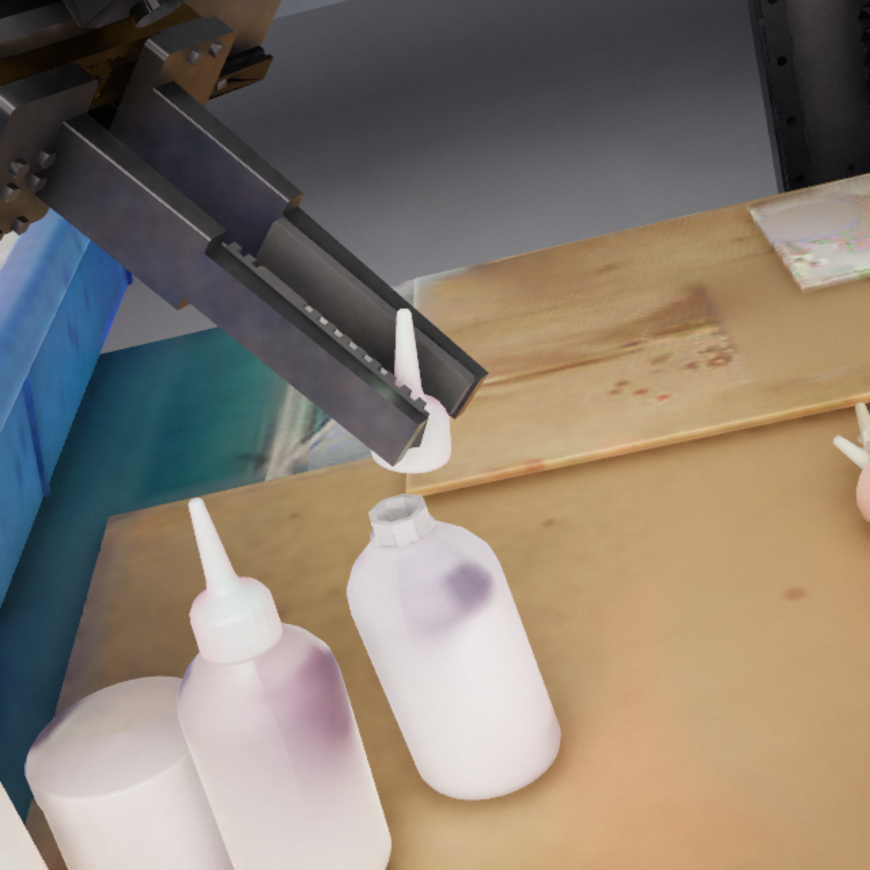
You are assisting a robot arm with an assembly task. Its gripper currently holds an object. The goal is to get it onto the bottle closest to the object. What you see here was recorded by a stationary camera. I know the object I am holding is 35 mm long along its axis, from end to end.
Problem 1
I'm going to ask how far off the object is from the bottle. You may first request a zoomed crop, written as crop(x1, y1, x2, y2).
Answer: crop(210, 290, 560, 640)
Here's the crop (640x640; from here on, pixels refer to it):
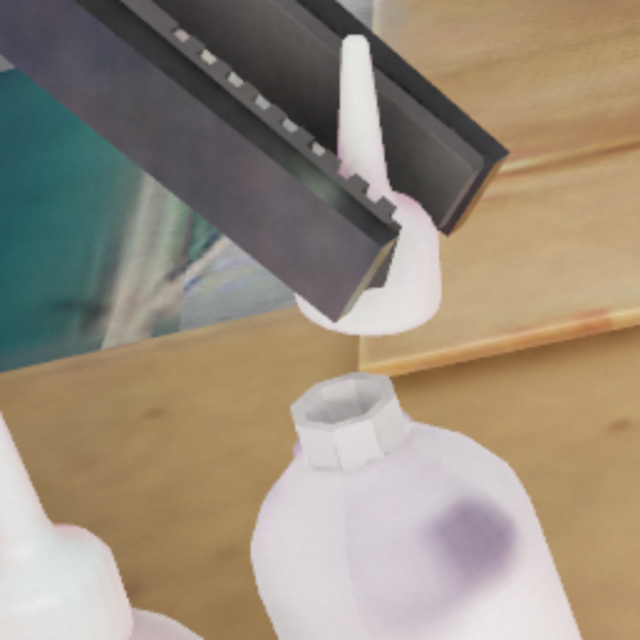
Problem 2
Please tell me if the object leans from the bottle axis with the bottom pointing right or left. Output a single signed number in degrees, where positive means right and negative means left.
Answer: -11
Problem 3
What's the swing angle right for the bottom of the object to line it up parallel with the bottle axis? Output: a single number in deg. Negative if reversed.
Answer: 11
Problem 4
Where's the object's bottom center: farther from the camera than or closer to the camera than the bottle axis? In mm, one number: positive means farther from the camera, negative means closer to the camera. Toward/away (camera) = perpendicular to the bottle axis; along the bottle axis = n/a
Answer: 4.8
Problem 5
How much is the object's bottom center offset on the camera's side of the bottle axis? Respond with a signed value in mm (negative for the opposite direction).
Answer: -4.8
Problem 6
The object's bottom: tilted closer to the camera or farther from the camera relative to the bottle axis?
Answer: farther
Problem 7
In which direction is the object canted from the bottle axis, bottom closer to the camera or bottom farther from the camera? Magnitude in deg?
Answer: 9 deg farther
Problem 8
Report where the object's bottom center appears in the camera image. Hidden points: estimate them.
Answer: (369,302)
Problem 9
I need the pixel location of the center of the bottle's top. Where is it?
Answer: (342,400)
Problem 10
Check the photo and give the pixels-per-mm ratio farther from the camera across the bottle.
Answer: 4.1
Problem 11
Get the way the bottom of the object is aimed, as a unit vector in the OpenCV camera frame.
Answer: [0.03, 0.83, 0.56]
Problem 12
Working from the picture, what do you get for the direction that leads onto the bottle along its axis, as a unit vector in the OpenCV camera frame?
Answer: [0.24, 0.87, 0.43]
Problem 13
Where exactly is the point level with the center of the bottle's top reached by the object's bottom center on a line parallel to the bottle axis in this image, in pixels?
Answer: (387,367)
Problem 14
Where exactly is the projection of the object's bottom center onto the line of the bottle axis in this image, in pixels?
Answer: (324,334)
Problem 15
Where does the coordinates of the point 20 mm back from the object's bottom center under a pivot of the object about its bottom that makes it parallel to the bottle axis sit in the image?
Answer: (325,147)
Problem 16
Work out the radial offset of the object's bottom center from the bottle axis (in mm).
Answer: 7.6
